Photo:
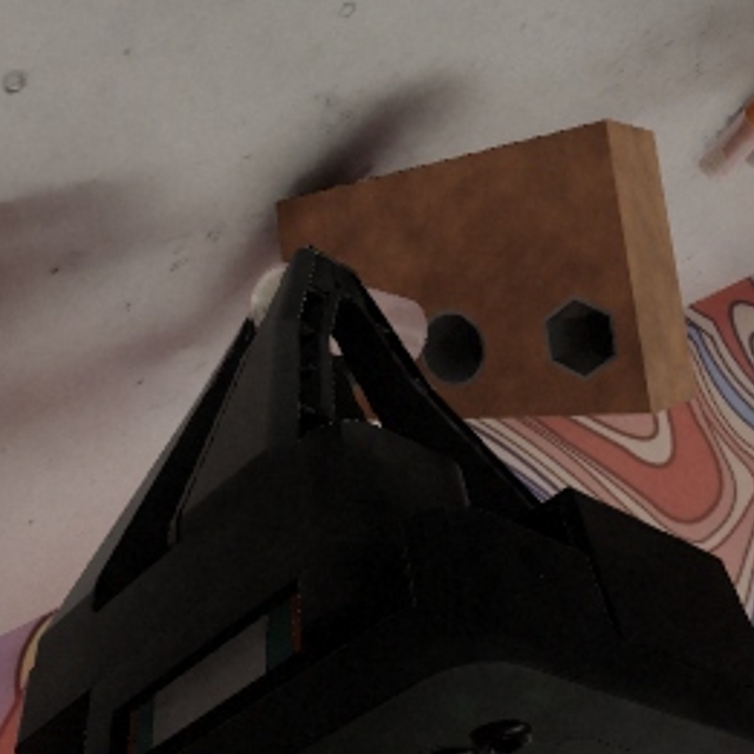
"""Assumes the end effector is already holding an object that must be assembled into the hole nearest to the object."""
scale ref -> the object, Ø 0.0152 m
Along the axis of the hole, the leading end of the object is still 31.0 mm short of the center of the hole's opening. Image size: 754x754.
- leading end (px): [400, 333]
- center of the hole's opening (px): [451, 348]
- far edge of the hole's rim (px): [423, 352]
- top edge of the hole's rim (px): [445, 314]
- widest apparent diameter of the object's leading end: 71 px
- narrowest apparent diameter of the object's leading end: 51 px
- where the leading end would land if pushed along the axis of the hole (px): [474, 323]
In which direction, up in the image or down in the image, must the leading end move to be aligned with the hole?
down
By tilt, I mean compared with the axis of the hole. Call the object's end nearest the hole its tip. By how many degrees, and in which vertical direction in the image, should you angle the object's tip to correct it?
15° up
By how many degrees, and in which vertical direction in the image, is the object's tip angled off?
15° down
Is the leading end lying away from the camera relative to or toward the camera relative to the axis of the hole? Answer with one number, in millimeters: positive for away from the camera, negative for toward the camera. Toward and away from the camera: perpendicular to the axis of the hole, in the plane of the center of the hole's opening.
-7.4
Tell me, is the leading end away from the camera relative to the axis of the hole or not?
no
